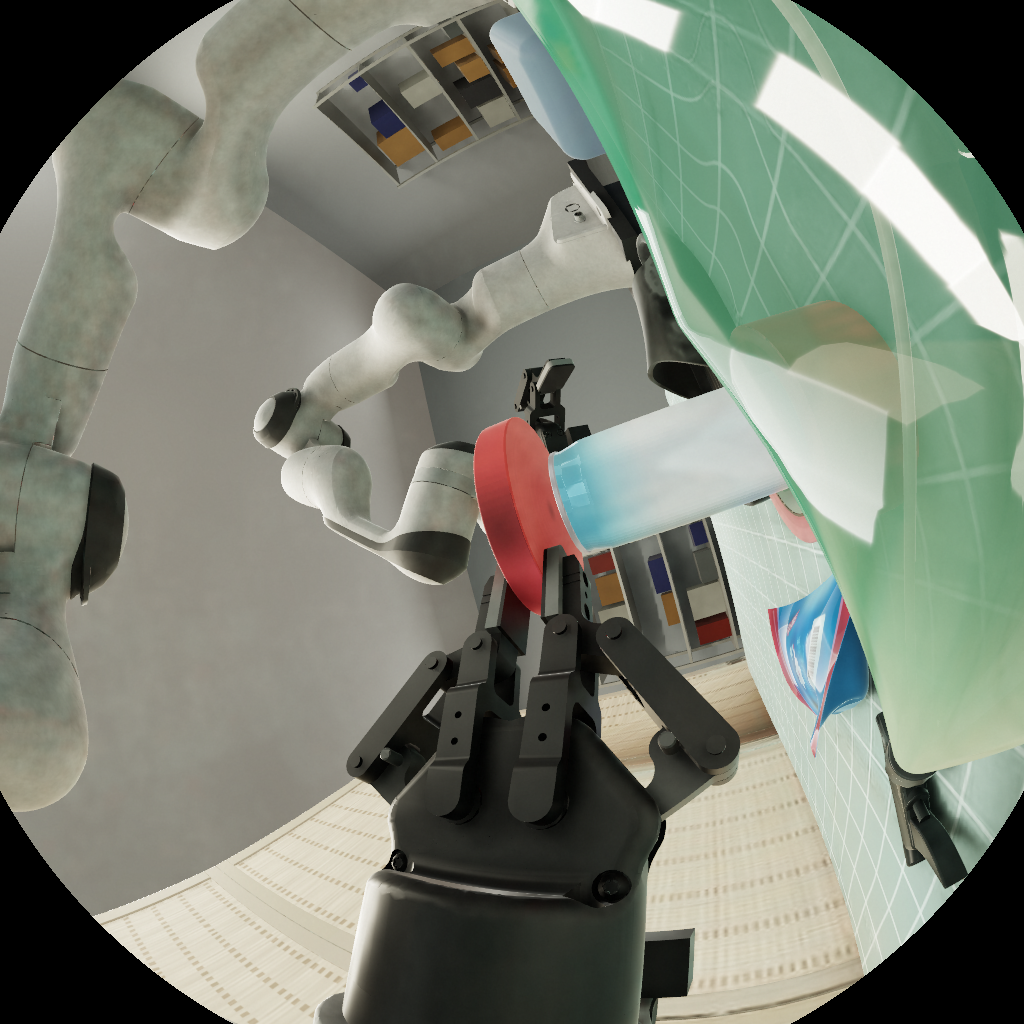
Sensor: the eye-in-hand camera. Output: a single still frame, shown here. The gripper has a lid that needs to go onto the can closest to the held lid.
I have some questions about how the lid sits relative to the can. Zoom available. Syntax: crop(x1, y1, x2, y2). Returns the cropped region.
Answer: crop(350, 350, 690, 690)
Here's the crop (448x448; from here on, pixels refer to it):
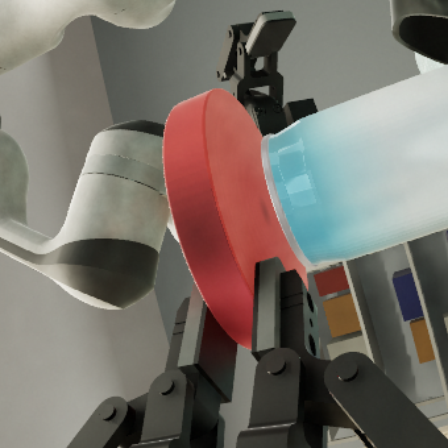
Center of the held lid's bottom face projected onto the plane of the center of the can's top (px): [292, 202]

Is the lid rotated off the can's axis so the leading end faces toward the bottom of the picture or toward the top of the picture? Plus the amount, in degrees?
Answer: Down, 1°
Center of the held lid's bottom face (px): [265, 211]
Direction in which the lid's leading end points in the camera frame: [0.89, -0.30, -0.34]
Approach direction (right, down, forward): [0.88, -0.31, -0.35]
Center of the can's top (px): [289, 201]
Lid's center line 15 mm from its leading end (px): [228, 223]
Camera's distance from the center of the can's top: 18.7 cm
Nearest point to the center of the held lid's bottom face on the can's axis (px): [261, 211]
